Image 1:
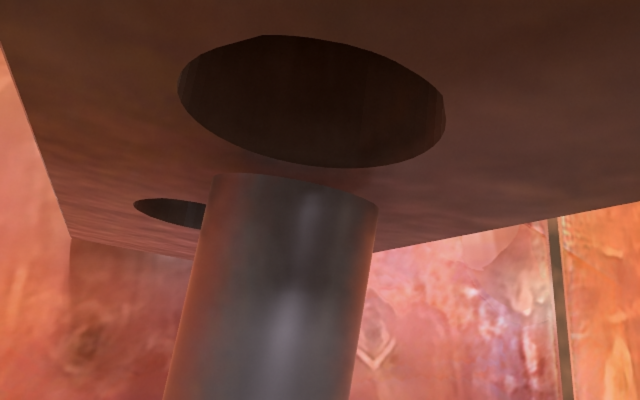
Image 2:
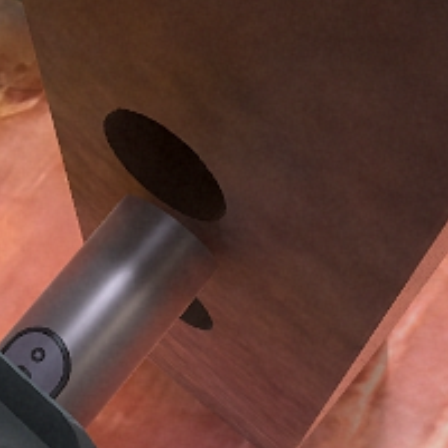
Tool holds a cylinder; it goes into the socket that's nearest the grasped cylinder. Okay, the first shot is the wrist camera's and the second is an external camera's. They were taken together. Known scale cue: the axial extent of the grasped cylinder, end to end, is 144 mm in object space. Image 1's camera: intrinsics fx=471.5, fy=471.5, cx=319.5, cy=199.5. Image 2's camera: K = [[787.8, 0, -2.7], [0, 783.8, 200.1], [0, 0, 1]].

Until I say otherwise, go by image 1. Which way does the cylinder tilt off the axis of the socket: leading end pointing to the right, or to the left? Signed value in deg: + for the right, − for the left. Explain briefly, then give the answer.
Leading end at (296, 196)
20 mm back along its center line: (266, 348)
If it were straight, that would be at (272, 351)
The difference has a component of 5.9 px to the left
At about 8.0 px/mm, that's 5.9 / 8.0 = 0.7 mm
Its tail end leans asin(0.7 / 20) = 2° that way, so its leading end points to the right
Answer: +2

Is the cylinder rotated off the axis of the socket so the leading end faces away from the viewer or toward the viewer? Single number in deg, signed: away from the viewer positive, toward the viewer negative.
-6

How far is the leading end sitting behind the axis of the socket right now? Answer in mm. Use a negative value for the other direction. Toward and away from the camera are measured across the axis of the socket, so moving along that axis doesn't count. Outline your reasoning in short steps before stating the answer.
Image 1: leading end at (296, 196), socket at (311, 119)
Image 2: leading end at (170, 233), socket at (162, 166)
Let g be the gap along the axis, d the offset away from image 1's camera, and s the offset to the right in image 1
s ≈ -0.5 mm
In image 1 it looks 10.5 mm out along the axis: 0.9 g + 0.43 d = 10.5
In image 2 it looks 9.9 mm across the axis (right is positive): 0.65 d + 0.76 s = 9.9
Solving: g = 4.1 mm, d = 15.8 mm
Answer: +15.8

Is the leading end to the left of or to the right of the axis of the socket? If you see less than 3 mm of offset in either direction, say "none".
none
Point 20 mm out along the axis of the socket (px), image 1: (282, 312)
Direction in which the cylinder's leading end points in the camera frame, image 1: [0.18, -0.97, 0.17]
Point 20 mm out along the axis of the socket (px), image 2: (89, 244)
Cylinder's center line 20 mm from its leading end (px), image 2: (104, 311)
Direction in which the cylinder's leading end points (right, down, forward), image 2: [0.65, -0.75, 0.12]
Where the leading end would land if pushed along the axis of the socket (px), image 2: (183, 218)
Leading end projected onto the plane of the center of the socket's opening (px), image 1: (300, 168)
